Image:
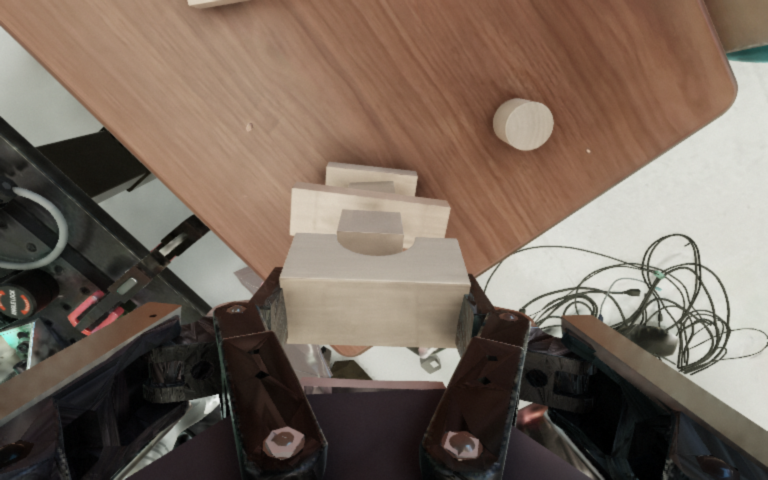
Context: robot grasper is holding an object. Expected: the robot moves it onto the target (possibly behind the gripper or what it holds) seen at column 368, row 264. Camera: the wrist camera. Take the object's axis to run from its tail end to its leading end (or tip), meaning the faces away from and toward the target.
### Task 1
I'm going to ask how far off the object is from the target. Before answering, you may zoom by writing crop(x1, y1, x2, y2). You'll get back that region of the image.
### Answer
crop(200, 130, 440, 370)
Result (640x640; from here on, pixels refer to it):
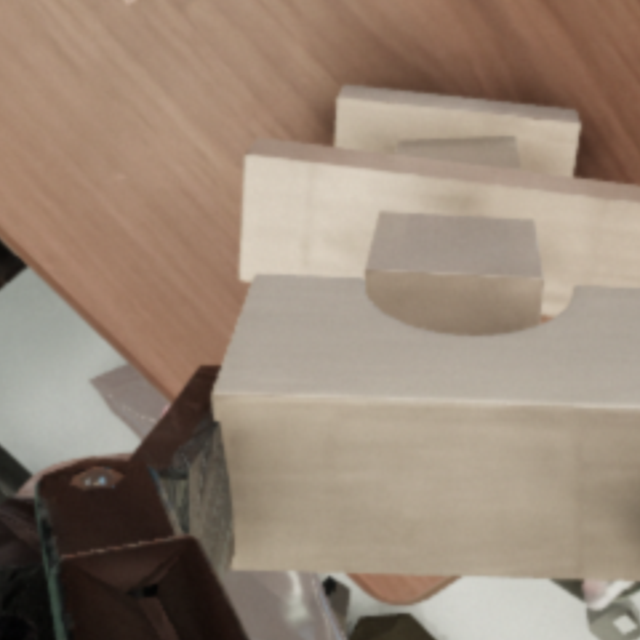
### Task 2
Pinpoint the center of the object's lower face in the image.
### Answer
[467, 364]
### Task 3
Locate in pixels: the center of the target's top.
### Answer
[449, 357]
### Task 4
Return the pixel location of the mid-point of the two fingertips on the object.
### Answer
[465, 427]
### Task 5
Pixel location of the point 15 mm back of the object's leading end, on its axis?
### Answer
[465, 428]
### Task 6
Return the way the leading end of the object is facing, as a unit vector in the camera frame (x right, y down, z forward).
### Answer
[0.00, -0.53, 0.85]
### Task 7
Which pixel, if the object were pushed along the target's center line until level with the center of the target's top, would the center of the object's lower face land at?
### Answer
[468, 313]
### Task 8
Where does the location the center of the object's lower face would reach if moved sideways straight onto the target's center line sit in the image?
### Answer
[447, 411]
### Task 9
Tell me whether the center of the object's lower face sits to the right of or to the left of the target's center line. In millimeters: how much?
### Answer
2.7 mm right
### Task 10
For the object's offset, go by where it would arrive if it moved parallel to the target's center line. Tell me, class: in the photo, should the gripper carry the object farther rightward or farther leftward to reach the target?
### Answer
It should carry it farther leftward.
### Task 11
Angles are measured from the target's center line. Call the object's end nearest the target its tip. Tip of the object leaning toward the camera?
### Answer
Yes
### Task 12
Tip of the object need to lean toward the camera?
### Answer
No
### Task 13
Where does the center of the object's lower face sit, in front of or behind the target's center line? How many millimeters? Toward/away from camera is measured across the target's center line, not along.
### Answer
8.0 mm in front
